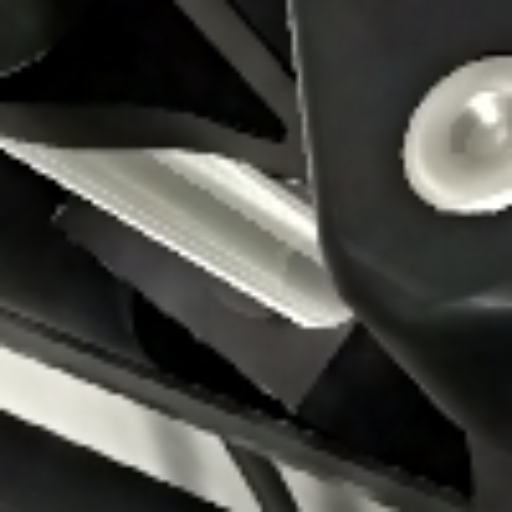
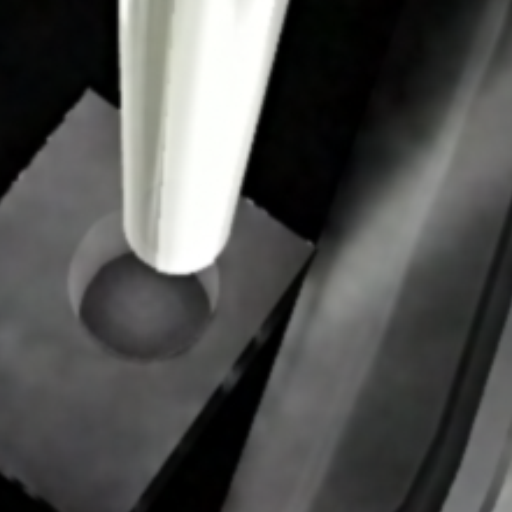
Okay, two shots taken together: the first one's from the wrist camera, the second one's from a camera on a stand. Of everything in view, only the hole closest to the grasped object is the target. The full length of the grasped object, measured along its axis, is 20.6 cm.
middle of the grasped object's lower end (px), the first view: (322, 277)
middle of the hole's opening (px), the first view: (268, 247)
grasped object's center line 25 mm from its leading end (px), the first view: (236, 222)
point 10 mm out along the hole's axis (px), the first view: (233, 224)
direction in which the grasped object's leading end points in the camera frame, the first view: [0.41, 0.35, 0.84]
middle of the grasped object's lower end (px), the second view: (177, 220)
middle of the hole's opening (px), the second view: (143, 281)
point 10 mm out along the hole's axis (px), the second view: (142, 260)
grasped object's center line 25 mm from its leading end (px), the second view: (185, 147)
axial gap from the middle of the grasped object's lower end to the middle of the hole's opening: 0 mm
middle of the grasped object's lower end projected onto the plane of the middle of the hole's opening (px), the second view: (177, 220)
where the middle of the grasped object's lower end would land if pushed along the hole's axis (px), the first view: (322, 277)

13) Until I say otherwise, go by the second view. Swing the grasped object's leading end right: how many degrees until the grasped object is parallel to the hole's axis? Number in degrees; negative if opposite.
0.9

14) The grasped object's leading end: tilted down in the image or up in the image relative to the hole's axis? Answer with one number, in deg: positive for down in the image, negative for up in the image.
0.3

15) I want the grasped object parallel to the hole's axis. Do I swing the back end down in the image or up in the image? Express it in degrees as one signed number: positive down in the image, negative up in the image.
0.3

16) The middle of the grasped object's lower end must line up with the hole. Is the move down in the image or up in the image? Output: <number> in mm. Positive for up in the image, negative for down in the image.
-6

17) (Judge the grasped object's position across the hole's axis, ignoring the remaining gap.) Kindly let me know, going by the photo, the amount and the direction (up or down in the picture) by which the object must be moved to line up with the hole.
Down, 6 mm

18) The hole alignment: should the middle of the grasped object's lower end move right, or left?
left

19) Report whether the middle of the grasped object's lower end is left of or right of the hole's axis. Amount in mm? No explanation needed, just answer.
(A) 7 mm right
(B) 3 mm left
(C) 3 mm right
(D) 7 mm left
C

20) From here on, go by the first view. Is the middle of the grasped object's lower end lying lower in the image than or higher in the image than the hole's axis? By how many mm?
4 mm lower

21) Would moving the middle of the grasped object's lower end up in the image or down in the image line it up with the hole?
up

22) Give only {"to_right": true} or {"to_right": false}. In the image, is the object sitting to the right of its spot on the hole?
{"to_right": true}

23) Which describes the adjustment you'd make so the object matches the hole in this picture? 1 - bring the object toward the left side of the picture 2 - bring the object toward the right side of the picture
1

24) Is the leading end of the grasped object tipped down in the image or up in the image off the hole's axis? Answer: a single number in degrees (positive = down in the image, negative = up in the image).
-0.9

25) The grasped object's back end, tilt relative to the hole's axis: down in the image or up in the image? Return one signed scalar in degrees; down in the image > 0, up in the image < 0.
0.9
